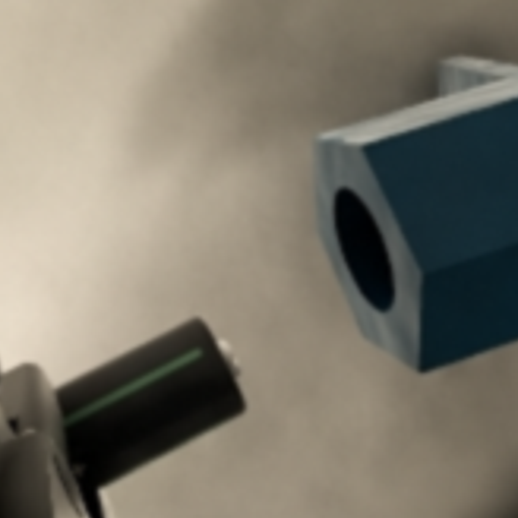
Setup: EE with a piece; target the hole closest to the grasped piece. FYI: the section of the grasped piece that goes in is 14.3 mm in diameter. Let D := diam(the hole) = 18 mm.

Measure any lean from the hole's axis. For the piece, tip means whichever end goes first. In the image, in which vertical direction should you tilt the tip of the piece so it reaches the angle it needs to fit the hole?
Down
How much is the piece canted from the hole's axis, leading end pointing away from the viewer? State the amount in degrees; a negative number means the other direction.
-7
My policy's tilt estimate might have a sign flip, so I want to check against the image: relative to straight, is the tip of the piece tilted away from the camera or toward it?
The tip is tilted toward the camera.
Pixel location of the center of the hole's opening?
[362, 249]
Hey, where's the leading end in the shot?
[232, 356]
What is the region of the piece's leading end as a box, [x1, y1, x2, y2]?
[209, 310, 256, 403]
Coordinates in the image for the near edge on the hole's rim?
[383, 240]
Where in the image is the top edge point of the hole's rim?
[339, 188]
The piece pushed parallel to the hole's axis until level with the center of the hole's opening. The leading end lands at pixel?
[383, 305]
